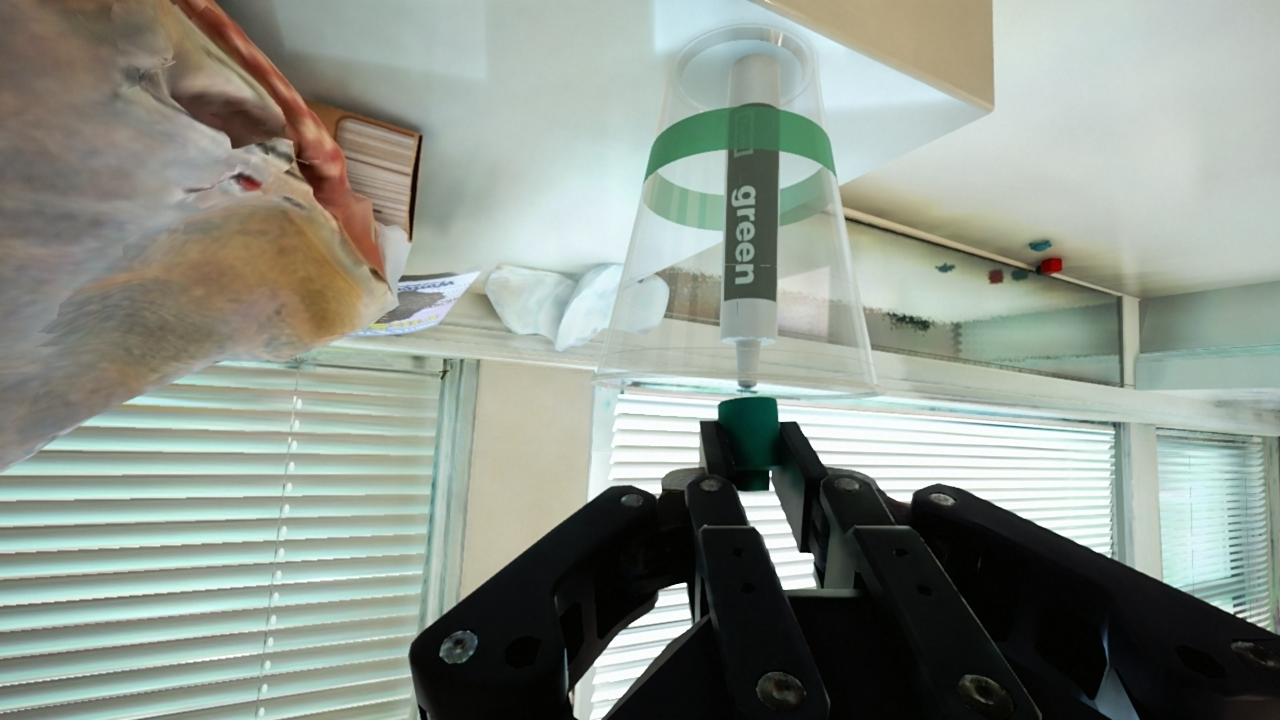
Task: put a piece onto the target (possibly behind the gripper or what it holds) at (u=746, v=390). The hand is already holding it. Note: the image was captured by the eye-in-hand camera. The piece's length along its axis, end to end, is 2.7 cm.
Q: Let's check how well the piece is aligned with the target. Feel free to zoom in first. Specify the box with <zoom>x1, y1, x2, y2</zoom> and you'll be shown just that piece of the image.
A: <zoom>690, 350, 820, 480</zoom>
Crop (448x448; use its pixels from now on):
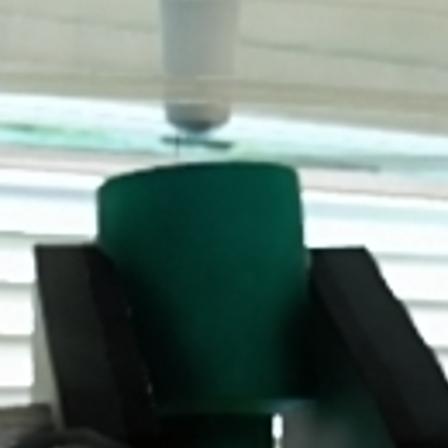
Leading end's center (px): (195, 176)
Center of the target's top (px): (196, 137)
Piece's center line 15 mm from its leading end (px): (205, 344)
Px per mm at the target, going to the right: 11.2
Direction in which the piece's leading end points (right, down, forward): [0.00, -0.96, 0.27]
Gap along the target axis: 3.6 mm
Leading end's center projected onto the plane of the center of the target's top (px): (196, 136)
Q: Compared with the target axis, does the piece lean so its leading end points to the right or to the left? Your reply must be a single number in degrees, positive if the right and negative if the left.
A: -5
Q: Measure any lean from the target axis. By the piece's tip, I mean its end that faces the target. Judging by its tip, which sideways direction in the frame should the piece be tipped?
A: Right
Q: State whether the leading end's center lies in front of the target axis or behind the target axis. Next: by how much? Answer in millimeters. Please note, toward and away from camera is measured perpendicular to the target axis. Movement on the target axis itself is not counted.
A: Hard to tell from this view: somewhere between 10.0 mm in front and 11.0 mm behind. I'd look again from closer, or from another side.
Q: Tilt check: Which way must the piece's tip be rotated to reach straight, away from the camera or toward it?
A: The tip must be rotated 8° toward the camera.
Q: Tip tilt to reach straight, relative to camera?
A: 8° toward the camera.
